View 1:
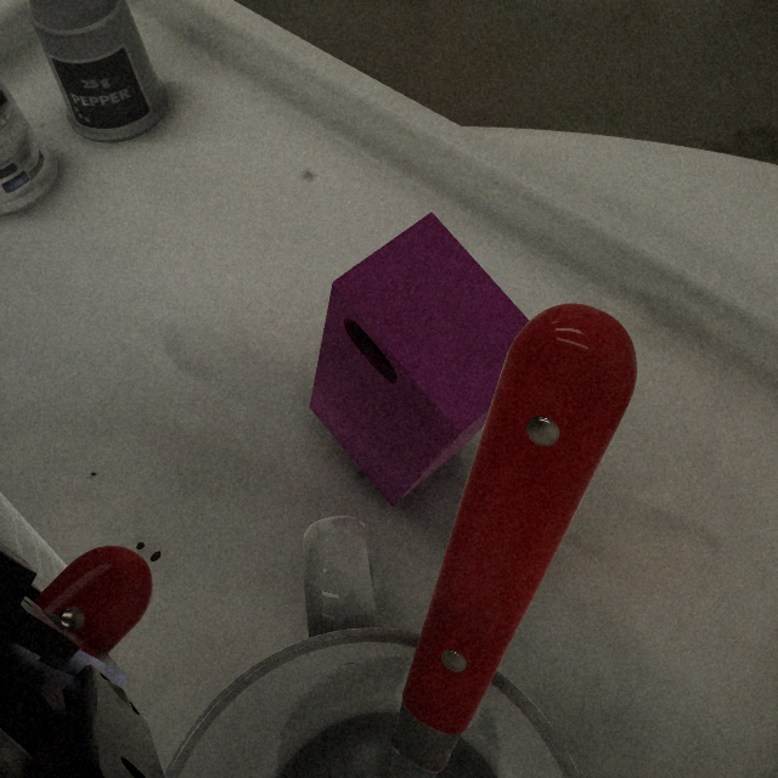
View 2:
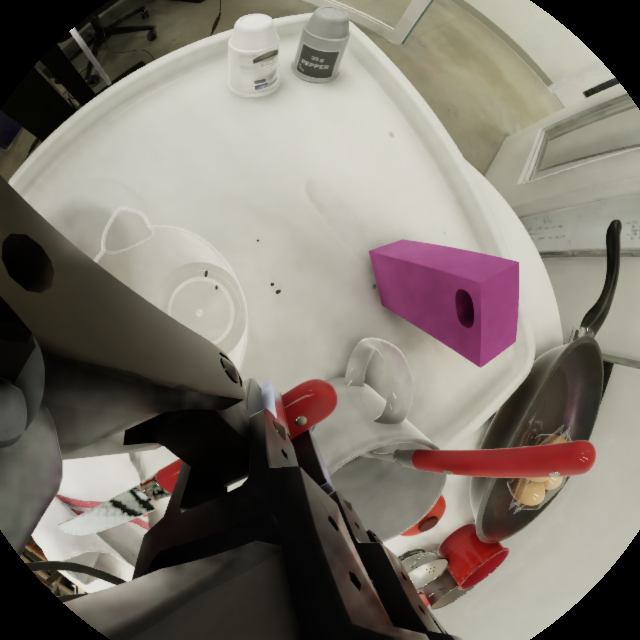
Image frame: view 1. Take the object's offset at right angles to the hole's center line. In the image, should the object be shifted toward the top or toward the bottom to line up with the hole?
Toward the top
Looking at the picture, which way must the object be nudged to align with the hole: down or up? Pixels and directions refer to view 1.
Up
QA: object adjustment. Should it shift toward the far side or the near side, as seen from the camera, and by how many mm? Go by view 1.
Far side, 1.4 mm
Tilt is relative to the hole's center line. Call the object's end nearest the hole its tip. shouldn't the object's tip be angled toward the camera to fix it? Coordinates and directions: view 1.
yes
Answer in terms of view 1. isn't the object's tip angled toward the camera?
no
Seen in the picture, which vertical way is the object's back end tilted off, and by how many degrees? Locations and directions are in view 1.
Down, 8°
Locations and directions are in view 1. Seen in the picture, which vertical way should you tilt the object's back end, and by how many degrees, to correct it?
Up, 8°
